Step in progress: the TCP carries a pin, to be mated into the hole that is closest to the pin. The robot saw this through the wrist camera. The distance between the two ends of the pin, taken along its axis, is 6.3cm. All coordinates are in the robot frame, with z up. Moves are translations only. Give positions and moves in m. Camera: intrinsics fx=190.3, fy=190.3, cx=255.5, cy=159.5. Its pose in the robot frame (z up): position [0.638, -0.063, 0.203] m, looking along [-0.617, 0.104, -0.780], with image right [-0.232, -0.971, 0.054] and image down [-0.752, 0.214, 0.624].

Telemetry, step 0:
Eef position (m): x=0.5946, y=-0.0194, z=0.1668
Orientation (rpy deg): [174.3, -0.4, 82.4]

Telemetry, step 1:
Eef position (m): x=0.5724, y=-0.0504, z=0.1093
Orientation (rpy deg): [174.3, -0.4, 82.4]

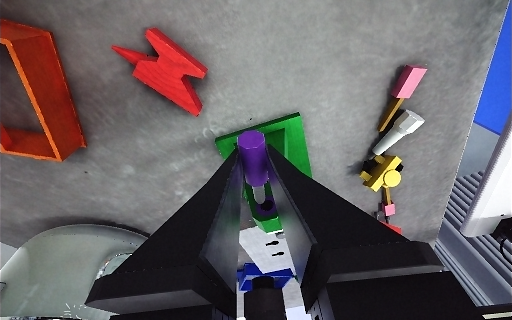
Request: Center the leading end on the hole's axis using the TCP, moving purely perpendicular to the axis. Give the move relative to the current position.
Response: x=0.0004, y=-0.0037, z=0.0026
